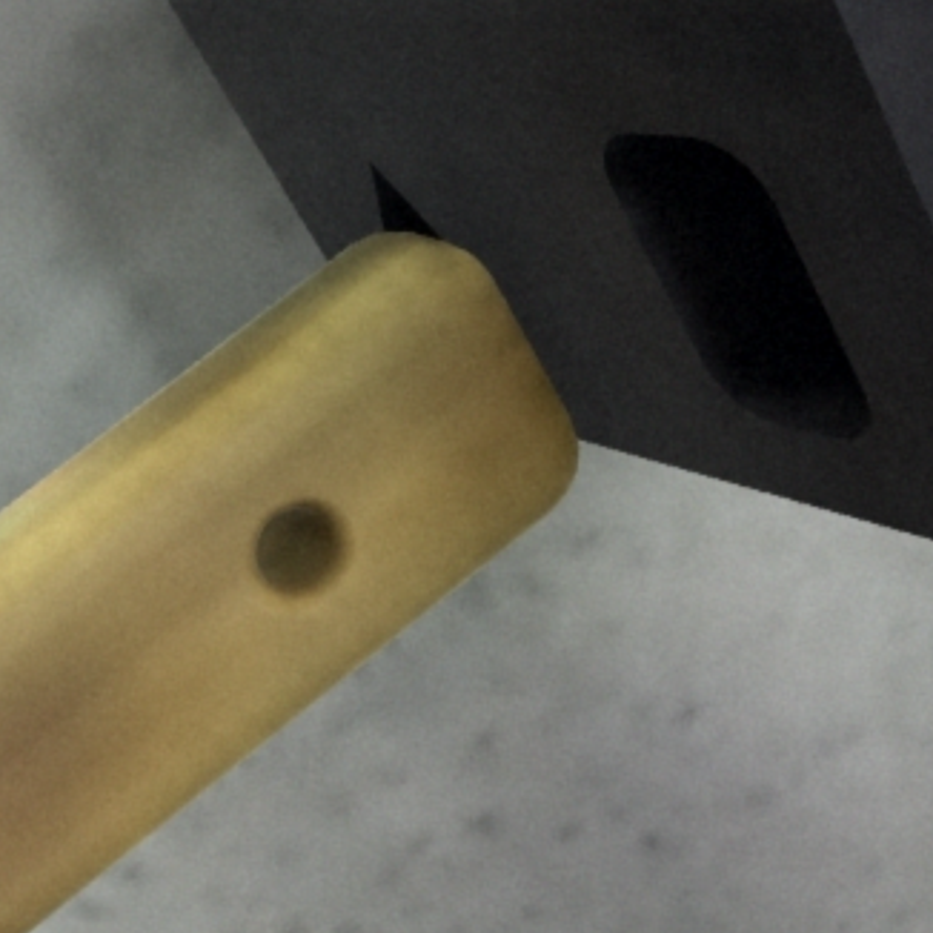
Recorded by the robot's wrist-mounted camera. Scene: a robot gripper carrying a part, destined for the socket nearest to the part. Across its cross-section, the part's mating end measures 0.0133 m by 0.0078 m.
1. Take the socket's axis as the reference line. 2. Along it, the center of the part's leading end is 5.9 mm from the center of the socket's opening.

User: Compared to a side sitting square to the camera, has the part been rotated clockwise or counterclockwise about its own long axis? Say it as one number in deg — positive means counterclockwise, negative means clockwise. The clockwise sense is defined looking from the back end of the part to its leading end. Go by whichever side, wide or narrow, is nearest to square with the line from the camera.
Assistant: -26
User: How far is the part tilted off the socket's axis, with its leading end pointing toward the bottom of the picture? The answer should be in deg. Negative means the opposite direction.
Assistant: 4
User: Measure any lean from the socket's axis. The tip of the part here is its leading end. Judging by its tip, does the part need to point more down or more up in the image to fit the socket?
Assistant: up
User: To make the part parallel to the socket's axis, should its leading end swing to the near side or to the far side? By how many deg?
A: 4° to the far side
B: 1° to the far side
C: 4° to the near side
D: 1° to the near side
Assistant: A
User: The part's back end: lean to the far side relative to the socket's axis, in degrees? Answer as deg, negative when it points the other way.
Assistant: 4
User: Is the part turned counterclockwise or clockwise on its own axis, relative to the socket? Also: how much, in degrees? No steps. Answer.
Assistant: counterclockwise, 2°
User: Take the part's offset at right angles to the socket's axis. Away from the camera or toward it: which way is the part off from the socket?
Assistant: away
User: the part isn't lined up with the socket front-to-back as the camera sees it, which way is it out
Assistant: back, away from the camera
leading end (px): (506, 336)
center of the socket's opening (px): (736, 289)
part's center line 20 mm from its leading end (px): (119, 638)
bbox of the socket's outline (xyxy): [603, 133, 870, 439]
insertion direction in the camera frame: [0.73, -0.65, 0.18]
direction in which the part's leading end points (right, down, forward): [0.79, -0.61, 0.10]
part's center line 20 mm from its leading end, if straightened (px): (146, 662)
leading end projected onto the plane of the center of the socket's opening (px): (605, 246)
